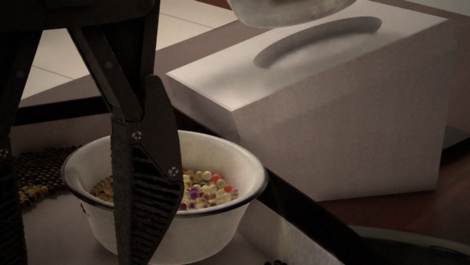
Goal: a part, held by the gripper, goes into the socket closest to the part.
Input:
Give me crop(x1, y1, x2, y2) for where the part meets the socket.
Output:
crop(220, 0, 450, 230)
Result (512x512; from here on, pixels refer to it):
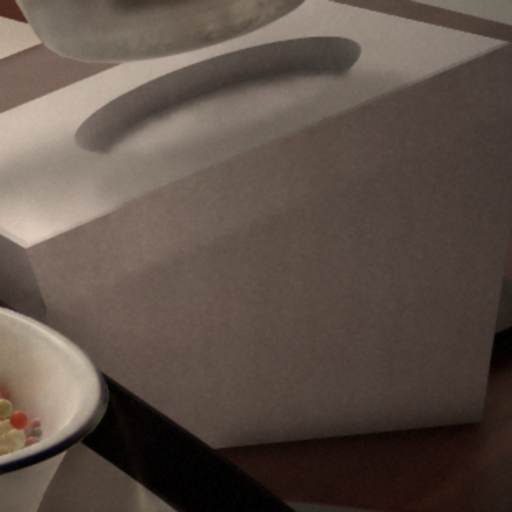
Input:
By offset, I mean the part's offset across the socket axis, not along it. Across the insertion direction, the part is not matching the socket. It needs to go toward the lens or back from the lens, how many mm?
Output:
Back from the lens, 12.3 mm.
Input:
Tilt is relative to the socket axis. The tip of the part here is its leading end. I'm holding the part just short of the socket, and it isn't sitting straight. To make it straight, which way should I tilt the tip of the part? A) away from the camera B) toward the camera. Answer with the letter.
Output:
A
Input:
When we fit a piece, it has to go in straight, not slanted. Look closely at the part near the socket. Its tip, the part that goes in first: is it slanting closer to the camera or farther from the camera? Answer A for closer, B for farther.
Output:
A
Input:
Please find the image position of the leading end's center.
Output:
(190, 36)
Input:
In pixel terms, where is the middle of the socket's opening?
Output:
(215, 92)
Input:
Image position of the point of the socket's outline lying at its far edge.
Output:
(205, 59)
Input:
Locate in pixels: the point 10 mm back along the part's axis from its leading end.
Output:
(182, 2)
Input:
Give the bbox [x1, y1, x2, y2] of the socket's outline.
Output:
[74, 36, 360, 152]
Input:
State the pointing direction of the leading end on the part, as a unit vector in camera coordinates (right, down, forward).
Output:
[0.25, 0.93, 0.26]
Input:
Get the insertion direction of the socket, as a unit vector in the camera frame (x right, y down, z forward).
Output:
[0.32, 0.90, 0.29]
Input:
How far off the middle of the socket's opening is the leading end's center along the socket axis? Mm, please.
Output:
21.1 mm
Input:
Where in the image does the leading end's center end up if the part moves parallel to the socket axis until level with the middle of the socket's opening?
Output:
(212, 104)
